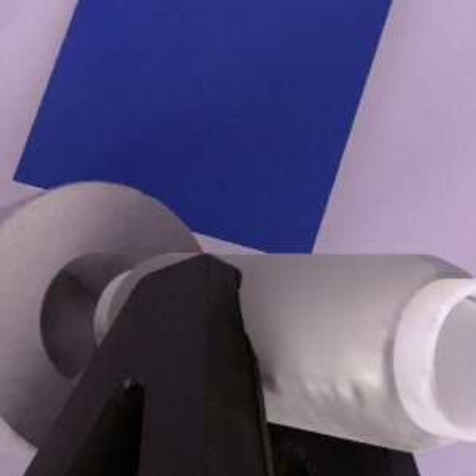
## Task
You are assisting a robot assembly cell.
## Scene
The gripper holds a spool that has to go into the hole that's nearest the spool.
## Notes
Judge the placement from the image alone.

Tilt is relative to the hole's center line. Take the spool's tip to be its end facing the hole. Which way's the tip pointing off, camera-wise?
Toward the camera.
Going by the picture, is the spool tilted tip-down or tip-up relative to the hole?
tip-up
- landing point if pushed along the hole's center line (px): (102, 324)
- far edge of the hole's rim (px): (165, 316)
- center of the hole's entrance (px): (104, 321)
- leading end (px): (140, 321)
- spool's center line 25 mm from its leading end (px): (252, 334)
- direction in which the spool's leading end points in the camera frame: [-0.59, 0.03, 0.81]
